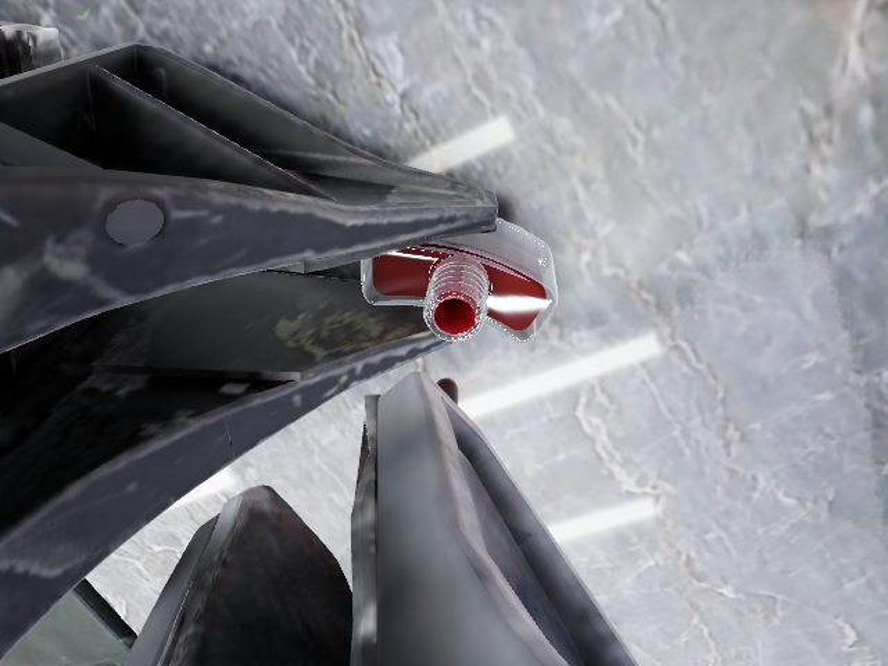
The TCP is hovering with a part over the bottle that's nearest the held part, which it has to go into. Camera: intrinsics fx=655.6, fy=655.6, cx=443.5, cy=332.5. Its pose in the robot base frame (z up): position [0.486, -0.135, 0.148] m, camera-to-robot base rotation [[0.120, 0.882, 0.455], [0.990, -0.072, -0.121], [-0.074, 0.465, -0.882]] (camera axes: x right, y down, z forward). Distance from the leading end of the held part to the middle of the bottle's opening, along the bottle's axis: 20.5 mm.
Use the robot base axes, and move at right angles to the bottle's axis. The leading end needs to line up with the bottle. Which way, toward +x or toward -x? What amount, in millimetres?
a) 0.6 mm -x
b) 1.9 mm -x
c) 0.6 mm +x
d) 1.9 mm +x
b
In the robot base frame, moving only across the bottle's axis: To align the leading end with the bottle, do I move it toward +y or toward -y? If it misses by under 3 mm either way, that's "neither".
neither
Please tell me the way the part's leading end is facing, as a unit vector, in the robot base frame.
[-0.01, -0.09, -1.00]
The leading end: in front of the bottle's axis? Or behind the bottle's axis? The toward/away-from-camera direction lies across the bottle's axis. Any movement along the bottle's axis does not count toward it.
Behind
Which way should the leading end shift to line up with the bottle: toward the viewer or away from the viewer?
Toward
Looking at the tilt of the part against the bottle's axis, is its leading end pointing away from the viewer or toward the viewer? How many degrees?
Unclear from this view: probably between 17° toward and 17° away. I'd look again from closer, or from another side.
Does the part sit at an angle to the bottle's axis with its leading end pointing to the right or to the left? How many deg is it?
Unclear from this view: probably between 12° left and 22° right. I'd look again from closer, or from another side.
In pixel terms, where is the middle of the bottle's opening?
(454, 316)
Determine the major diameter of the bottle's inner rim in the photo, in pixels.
40 px
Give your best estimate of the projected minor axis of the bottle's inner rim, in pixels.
36 px
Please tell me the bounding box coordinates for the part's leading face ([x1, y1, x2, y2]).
[433, 375, 458, 396]
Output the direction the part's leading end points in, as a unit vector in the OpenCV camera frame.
[-0.02, -0.46, 0.89]
